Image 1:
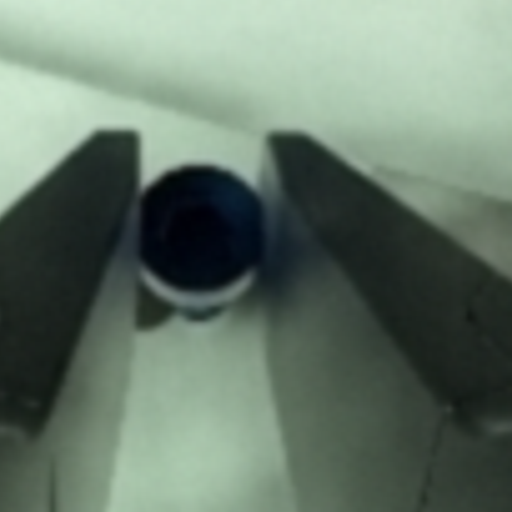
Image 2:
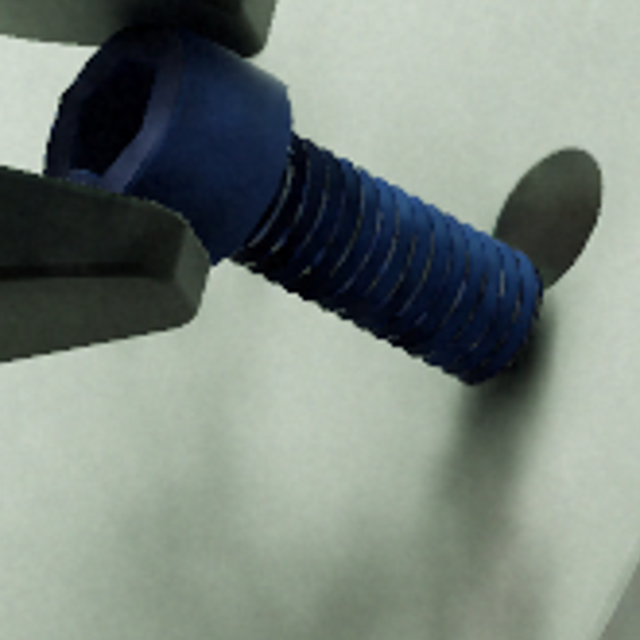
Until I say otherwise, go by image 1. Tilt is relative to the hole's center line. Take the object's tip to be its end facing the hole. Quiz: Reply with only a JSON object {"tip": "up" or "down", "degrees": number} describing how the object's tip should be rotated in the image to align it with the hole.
{"tip": "down", "degrees": 3}
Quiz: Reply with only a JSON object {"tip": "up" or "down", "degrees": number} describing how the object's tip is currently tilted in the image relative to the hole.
{"tip": "up", "degrees": 3}
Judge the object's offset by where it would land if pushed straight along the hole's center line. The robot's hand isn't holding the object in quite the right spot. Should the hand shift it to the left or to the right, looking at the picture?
It should shift it to the left.
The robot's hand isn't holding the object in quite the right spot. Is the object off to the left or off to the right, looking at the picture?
It's off to the right.
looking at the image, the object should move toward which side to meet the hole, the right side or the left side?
the left side
